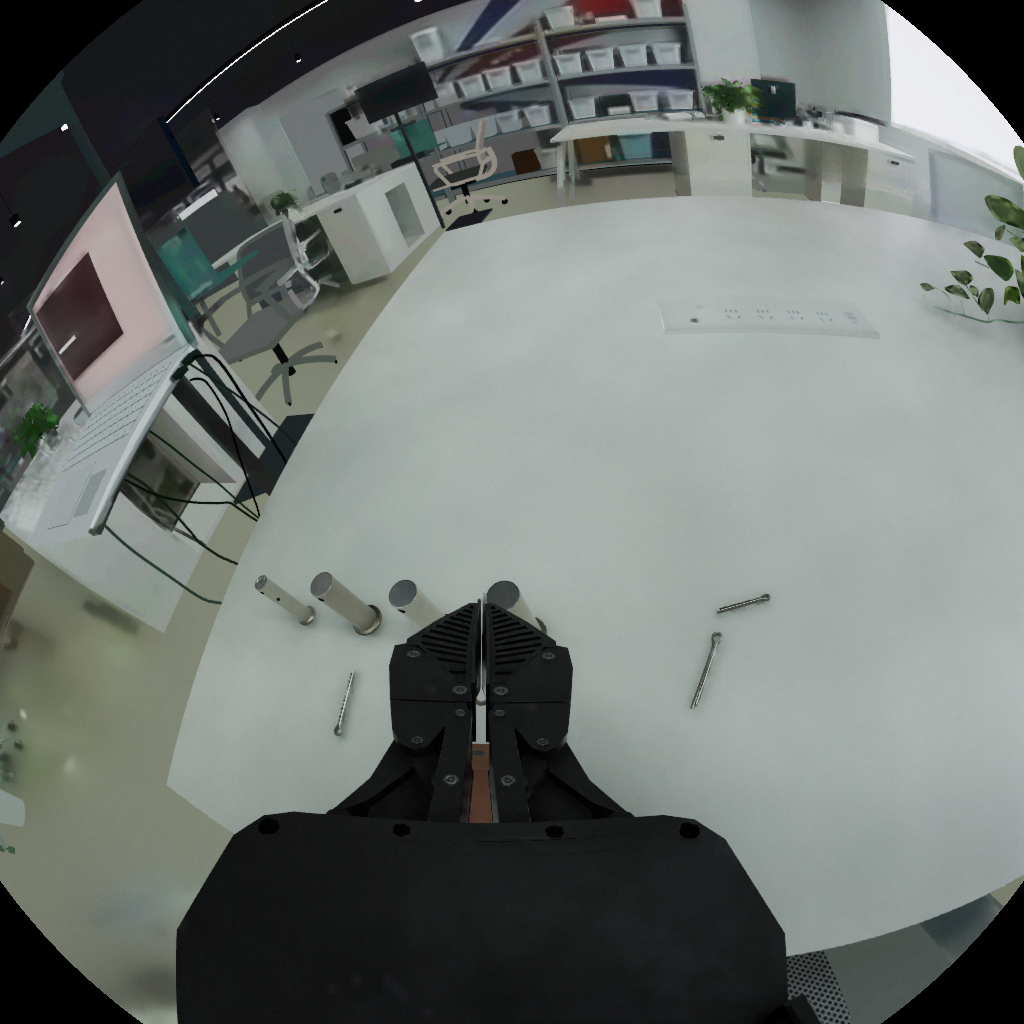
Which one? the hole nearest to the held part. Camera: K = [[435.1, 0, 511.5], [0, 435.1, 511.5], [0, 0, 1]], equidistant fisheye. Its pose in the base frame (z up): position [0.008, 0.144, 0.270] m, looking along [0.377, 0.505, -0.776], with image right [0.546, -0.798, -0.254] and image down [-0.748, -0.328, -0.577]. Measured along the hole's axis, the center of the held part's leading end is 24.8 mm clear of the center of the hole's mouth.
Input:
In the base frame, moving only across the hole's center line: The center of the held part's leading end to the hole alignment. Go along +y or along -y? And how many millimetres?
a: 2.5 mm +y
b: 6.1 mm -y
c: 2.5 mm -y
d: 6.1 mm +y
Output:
a

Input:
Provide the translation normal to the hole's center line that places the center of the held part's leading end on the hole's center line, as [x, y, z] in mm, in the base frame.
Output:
[-1.5, 2.5, 0.5]

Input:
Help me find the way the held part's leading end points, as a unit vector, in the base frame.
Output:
[-0.81, -0.41, -0.43]

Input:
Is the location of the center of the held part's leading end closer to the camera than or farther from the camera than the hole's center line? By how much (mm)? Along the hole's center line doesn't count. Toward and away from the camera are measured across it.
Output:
Closer, 0.5 mm

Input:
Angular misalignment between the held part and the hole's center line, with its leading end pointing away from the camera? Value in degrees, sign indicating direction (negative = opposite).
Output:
-3

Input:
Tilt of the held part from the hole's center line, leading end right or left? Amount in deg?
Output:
0 deg

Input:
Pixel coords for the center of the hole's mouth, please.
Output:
(475, 752)

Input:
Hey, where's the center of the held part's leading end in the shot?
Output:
(481, 705)

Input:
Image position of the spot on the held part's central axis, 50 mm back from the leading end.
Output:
(481, 600)

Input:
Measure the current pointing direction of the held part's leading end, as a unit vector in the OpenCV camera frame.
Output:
[-0.01, 0.98, -0.18]

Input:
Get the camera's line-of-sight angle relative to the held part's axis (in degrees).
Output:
75 deg

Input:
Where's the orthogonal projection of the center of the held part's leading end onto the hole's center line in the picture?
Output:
(475, 705)

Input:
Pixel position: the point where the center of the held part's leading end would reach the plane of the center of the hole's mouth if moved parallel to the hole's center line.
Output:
(481, 753)
